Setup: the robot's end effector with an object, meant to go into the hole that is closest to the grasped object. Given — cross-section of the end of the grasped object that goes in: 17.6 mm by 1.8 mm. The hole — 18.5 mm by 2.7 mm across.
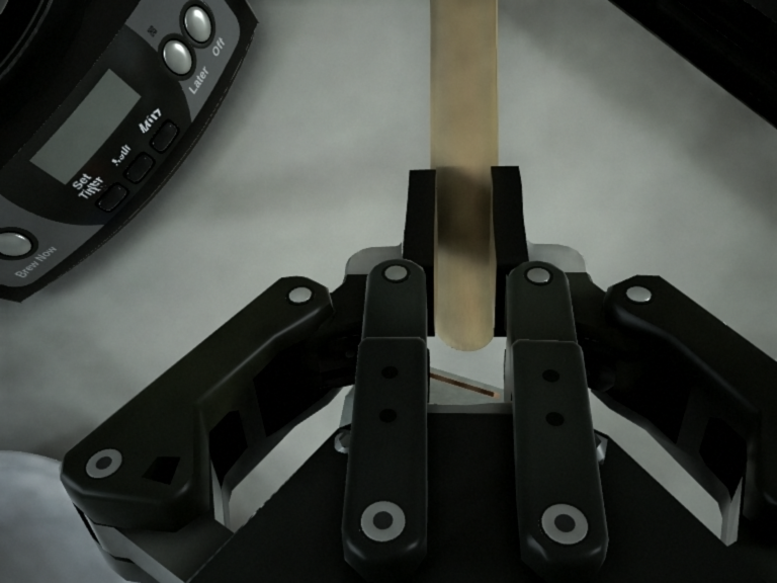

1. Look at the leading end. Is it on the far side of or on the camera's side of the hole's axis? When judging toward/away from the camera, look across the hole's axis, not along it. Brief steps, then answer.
Leading end at [464, 350], hole at [460, 384]
Gap along the axis ≈ 4.8 mm
Pushed straight in, it lands at [460, 365]
Its miss has a component of 18.4 px away from the camera
Scale that way ≈ 1.69 px/mm
Offset = 18.4 / 1.69 = 10.9 mm
=> far side
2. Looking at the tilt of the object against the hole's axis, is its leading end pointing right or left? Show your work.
Leading end at [464, 350]
50 mm back along its center line: [464, 176]
If it were straight, that would be at [510, 176]
The difference has a component of 44.9 px left
At about 4.01 px/mm, that's 44.9 / 4.01 = 11.2 mm
Its tail end leans asin(11.2 / 50) = 13° that way, so its leading end points right
=> right
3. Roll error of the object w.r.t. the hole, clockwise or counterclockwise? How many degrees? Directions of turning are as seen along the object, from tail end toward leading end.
clockwise, 3 degrees
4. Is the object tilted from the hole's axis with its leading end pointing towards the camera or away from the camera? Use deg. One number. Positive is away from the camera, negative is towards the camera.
+6
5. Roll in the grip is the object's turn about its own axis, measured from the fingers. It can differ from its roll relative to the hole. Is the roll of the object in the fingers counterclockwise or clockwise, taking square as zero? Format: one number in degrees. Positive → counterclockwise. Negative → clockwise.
-14
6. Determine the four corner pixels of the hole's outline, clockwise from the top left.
[428, 372], [494, 392], [493, 397], [426, 376]
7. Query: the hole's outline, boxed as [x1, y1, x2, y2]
[426, 372, 494, 397]
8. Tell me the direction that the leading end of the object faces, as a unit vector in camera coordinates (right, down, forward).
[0.04, 0.90, 0.44]
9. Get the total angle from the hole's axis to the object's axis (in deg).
14 degrees
